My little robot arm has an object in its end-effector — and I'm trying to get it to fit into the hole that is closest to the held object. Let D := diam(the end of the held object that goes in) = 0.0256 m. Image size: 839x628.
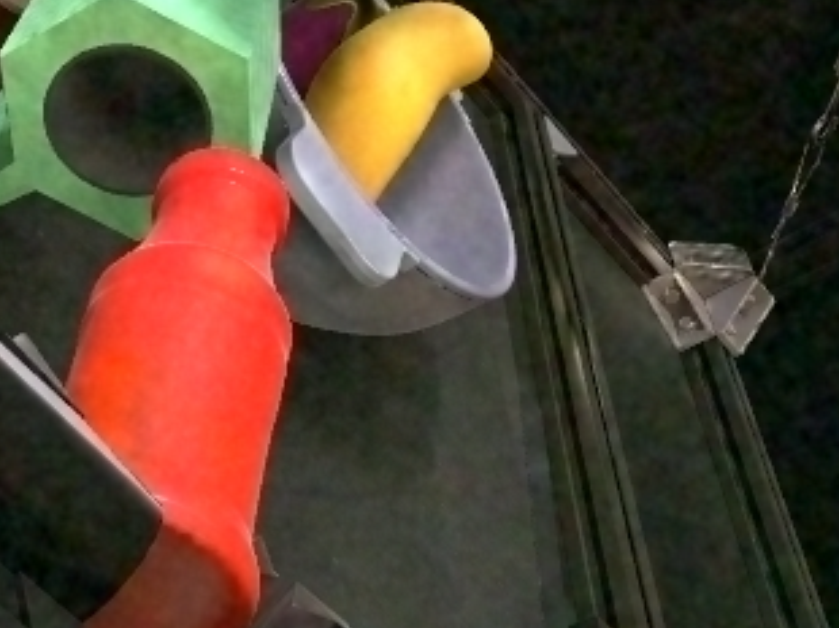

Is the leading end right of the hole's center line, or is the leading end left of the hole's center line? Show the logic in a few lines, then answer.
Leading end at (223, 199), hole at (127, 122)
Gap along the axis ≈ 19.7 mm
Pushed straight in, it lands at (238, 138)
Its miss has a component of 110.9 px right
Scale that way ≈ 5.85 px/mm
Offset = 110.9 / 5.85 = 19.0 mm
=> right
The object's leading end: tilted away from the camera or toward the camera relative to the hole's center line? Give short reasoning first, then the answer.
Leading end at (223, 199)
50 mm back along its center line: (160, 428)
If it were straight, that would be at (174, 404)
The difference has a component of 28.8 px away from the camera
At about 5.8 px/mm, that's 28.8 / 5.8 = 5.0 mm
Its back end leans asin(5.0 / 50) = 6° that way, so its leading end points toward the camera
=> toward
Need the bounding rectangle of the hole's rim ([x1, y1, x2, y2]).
[49, 50, 205, 191]
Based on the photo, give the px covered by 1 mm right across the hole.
5.8
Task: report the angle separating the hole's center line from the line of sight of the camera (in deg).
31
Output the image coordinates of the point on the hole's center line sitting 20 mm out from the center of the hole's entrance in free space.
(103, 182)
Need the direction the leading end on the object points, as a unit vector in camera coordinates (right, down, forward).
[0.23, -0.63, 0.74]
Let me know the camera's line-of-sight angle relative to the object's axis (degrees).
38
